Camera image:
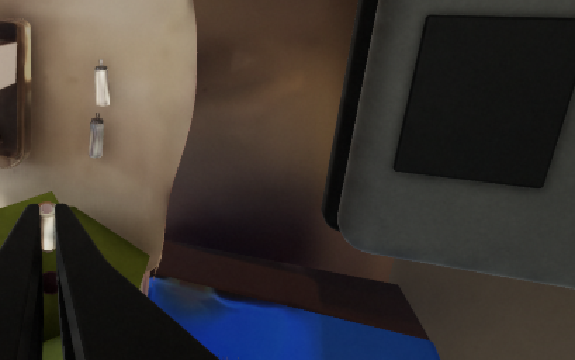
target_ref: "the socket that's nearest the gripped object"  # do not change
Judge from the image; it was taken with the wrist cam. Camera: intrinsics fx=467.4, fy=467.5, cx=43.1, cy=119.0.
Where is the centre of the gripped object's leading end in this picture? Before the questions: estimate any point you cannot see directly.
(48, 251)

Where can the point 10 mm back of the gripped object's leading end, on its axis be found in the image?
(47, 226)

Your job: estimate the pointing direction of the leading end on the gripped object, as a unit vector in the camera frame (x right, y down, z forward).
[0.04, 0.78, 0.63]

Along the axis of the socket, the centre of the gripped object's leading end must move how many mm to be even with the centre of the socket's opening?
10.8 mm

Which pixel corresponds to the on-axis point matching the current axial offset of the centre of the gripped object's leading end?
(49, 257)

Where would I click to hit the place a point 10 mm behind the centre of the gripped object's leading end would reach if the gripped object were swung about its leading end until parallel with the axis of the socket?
(47, 225)

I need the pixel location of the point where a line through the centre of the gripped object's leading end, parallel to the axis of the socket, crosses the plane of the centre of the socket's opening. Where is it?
(49, 276)

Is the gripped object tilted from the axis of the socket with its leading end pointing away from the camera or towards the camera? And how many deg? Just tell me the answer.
2° away

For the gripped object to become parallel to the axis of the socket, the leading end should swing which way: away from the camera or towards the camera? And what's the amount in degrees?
2° towards

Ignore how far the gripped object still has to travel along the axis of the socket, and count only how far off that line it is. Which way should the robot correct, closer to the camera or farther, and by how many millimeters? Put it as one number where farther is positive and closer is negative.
-1.8 mm

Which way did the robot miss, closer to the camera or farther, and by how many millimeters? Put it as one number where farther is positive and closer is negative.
+1.8 mm
